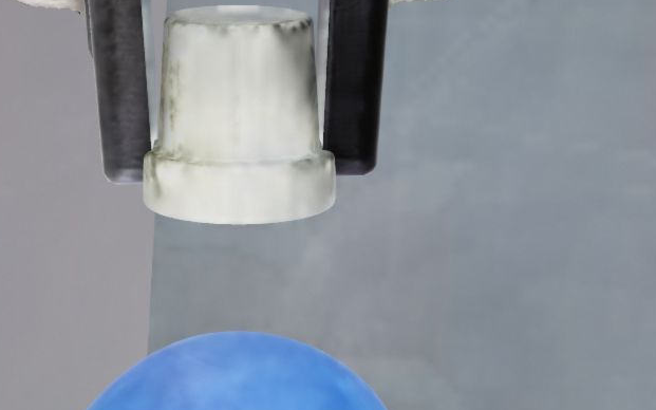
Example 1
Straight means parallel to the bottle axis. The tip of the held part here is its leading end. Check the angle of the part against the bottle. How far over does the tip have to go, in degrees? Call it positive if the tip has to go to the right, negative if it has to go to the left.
-3°

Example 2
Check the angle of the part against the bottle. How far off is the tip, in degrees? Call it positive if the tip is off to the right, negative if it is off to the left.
+3°

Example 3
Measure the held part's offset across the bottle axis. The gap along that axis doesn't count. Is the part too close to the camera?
Yes.

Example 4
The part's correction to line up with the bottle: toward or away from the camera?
Away

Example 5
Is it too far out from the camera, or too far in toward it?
Too far in toward the camera, 7.1 mm.

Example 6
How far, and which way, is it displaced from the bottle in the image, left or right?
0.8 mm left

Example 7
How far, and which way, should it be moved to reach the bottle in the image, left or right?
0.8 mm right
